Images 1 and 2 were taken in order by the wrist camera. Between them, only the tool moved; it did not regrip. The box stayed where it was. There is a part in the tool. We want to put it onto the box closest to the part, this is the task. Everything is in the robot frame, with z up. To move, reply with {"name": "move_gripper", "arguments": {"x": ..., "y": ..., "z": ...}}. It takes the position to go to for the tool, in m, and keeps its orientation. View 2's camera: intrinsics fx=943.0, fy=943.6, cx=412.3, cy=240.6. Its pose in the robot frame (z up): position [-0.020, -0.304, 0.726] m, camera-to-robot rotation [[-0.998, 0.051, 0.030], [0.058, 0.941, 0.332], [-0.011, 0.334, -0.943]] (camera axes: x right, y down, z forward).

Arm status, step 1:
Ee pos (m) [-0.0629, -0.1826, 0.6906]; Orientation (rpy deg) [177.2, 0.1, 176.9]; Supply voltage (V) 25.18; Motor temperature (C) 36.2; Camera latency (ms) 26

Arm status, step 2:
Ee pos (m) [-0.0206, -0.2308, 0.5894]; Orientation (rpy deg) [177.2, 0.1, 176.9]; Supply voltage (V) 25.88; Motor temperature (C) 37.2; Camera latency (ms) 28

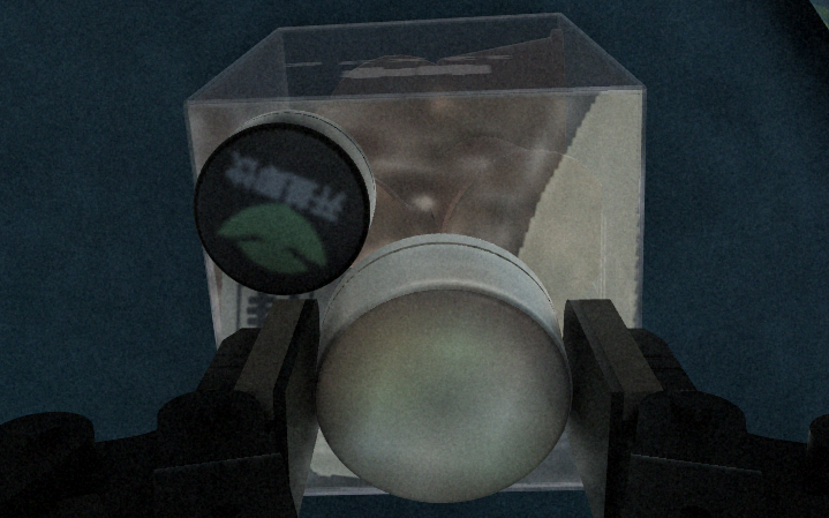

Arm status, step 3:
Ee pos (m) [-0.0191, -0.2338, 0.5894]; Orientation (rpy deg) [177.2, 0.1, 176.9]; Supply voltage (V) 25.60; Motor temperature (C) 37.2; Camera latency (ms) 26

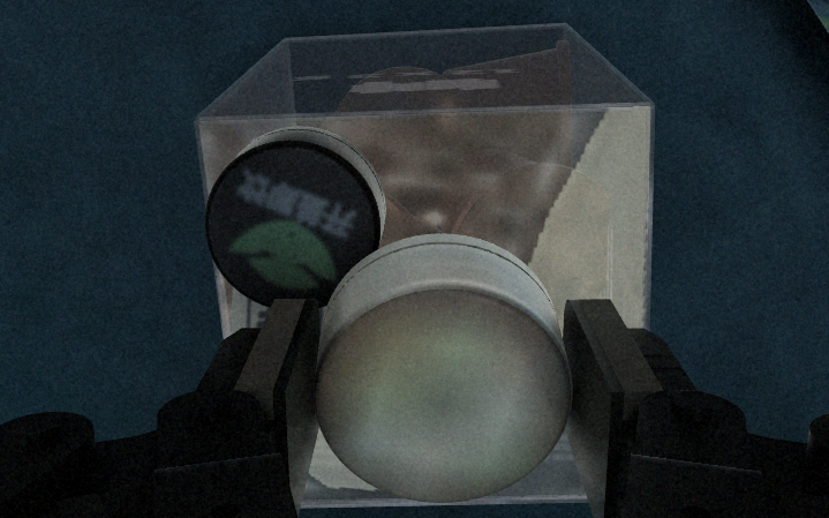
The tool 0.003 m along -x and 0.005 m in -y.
{"name": "move_gripper", "arguments": {"x": -0.0221, "y": -0.2388, "z": 0.5894}}
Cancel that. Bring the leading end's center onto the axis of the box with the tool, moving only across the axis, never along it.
{"name": "move_gripper", "arguments": {"x": -0.0184, "y": -0.2303, "z": 0.5894}}
